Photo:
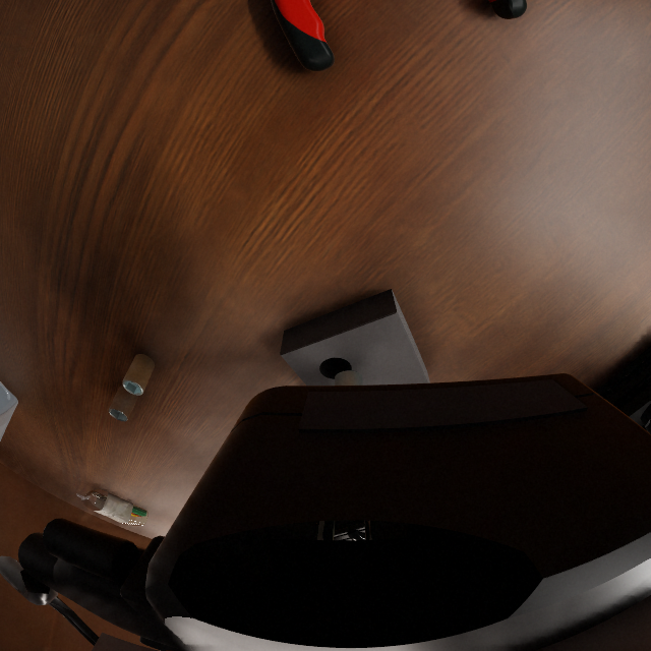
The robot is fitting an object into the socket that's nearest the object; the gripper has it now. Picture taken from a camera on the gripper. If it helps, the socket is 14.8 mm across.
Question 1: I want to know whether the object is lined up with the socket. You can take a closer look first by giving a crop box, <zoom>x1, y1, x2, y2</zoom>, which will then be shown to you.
<zoom>300, 330, 410, 440</zoom>
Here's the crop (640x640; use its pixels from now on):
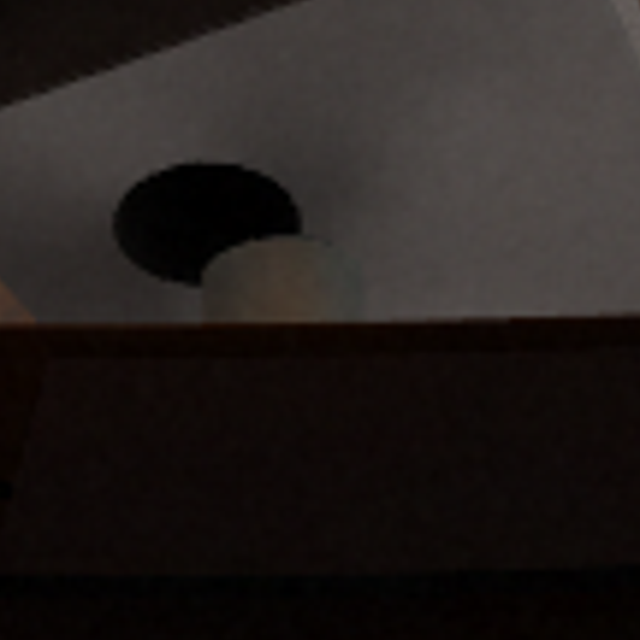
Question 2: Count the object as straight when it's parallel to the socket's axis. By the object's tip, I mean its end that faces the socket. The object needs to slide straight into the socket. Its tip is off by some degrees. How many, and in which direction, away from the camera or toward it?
11 degrees, toward the camera.
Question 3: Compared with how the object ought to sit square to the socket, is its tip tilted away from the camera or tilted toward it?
Toward it
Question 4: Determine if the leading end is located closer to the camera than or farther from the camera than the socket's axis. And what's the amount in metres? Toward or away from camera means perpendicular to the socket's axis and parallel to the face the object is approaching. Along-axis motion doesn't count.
closer, 0.0001 m
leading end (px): (283, 272)
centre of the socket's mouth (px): (207, 226)
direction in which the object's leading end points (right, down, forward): [0.02, -0.78, 0.63]
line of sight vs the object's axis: 60°
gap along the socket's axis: 0.0050 m
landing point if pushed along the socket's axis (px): (281, 224)
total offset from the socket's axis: 0.0059 m
